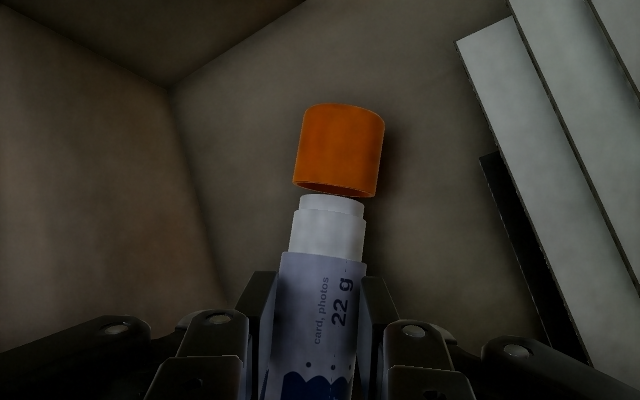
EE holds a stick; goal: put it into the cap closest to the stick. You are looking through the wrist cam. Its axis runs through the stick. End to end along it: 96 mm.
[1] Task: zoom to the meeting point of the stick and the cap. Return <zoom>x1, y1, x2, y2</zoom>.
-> <zoom>130, 80, 450, 400</zoom>
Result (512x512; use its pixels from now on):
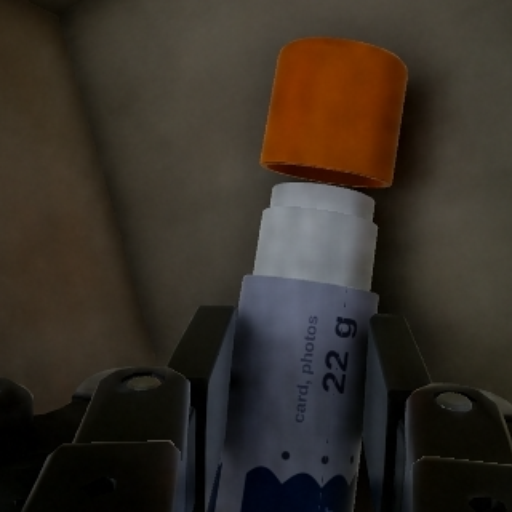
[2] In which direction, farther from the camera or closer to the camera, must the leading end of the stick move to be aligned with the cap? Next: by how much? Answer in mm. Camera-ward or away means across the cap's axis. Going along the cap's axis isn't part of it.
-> Hard to tell from this view: somewhere between 5.0 mm closer and 8.0 mm farther. A closer look or another angle would help.
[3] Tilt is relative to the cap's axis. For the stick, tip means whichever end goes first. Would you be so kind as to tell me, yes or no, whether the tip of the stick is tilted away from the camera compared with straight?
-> Yes
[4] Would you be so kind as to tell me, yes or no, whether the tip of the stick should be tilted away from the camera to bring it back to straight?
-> No
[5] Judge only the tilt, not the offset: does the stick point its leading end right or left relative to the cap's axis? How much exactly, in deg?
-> left, 1 degree
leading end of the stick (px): (323, 196)
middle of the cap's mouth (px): (325, 175)
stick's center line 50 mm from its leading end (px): (287, 457)
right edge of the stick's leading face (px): (374, 203)
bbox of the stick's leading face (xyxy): [273, 182, 374, 208]
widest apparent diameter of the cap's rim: 119 px
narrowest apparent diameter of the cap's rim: 13 px
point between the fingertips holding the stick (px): (298, 357)
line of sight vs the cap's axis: 84 degrees
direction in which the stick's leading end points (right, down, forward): [0.14, -0.97, 0.21]
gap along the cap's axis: 4.1 mm
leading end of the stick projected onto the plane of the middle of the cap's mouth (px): (326, 176)
